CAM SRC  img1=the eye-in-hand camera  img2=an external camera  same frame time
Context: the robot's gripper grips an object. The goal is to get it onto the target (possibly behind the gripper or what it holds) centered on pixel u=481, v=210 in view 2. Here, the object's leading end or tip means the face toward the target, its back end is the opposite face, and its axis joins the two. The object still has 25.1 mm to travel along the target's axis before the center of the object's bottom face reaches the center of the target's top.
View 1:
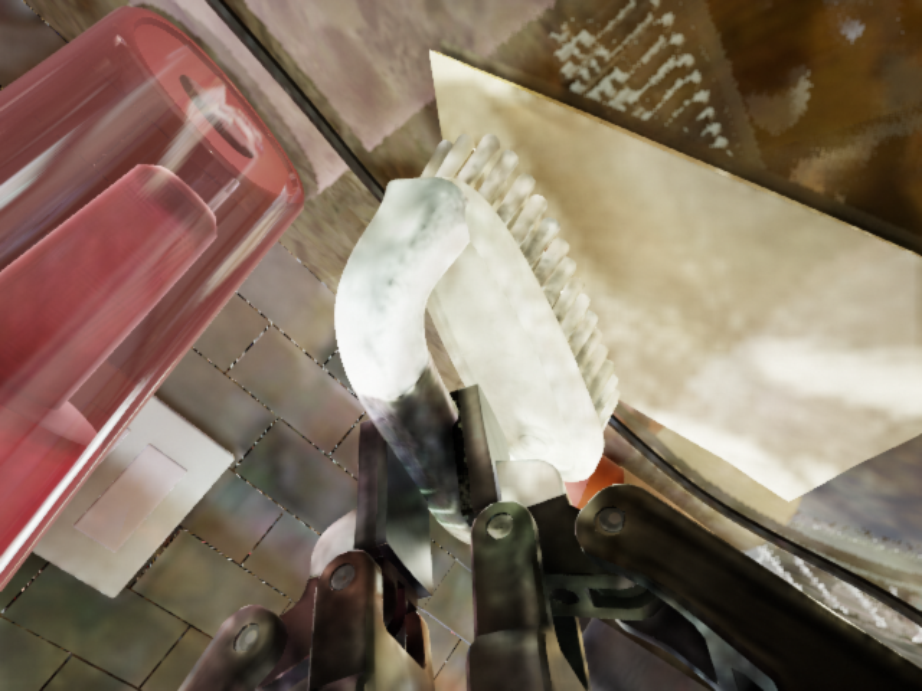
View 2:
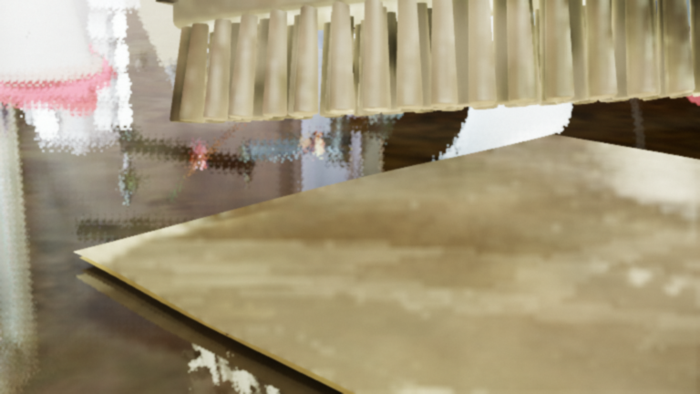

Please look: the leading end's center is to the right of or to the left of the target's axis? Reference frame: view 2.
left

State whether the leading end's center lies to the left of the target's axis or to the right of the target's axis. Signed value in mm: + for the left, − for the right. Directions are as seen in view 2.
11.3

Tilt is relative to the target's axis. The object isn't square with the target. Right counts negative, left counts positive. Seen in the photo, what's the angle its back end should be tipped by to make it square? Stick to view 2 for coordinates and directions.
-4.6°

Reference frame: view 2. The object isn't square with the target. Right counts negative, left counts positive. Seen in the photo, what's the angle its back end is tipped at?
4.6°

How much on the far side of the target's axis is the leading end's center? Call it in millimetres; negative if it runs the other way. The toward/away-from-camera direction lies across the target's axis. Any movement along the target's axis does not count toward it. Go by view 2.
-19.7

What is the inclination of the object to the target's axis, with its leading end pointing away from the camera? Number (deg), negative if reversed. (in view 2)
-12.5

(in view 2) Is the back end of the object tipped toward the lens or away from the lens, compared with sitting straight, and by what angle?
Away from the lens, 12.5°

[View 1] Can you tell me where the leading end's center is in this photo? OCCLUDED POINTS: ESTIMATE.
(534, 293)

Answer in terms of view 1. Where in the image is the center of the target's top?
(648, 259)

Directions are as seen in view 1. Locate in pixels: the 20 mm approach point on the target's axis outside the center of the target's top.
(612, 310)

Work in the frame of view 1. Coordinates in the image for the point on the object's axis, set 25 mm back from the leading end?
(493, 353)

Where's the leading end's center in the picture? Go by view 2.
(429, 110)

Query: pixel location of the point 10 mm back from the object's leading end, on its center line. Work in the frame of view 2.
(427, 57)

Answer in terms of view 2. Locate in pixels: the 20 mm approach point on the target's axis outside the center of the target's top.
(486, 118)

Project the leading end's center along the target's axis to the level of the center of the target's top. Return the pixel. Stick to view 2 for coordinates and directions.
(425, 237)

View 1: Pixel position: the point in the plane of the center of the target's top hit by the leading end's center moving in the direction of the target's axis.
(580, 233)
